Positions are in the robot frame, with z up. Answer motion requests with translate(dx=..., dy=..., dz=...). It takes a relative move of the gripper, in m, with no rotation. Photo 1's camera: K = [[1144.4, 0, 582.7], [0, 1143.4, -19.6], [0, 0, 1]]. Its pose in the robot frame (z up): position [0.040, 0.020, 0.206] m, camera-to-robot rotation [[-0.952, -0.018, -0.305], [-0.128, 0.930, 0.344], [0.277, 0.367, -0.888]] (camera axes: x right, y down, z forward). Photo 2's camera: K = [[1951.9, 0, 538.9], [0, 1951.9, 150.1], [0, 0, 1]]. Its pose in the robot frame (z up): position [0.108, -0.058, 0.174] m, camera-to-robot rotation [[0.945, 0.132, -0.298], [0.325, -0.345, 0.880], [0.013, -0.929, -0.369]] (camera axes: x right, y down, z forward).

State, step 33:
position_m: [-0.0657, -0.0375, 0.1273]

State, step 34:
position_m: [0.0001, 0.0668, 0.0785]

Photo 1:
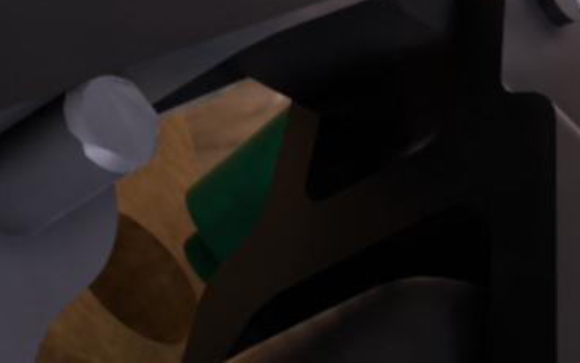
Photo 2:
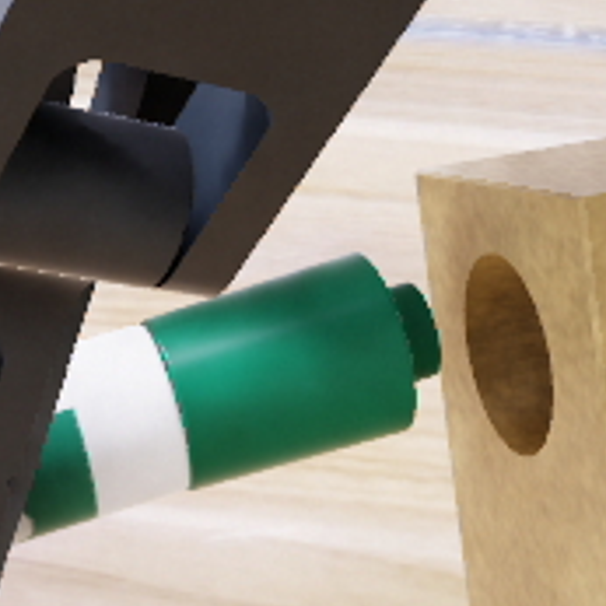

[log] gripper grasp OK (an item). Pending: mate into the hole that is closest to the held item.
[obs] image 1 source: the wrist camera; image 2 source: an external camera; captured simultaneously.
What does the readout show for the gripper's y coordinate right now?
0.0668 m

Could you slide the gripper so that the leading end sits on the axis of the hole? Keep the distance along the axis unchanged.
translate(dx=0.0039, dy=-0.0039, dz=-0.0019)

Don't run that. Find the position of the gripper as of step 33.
[-0.0657, -0.0375, 0.1273]
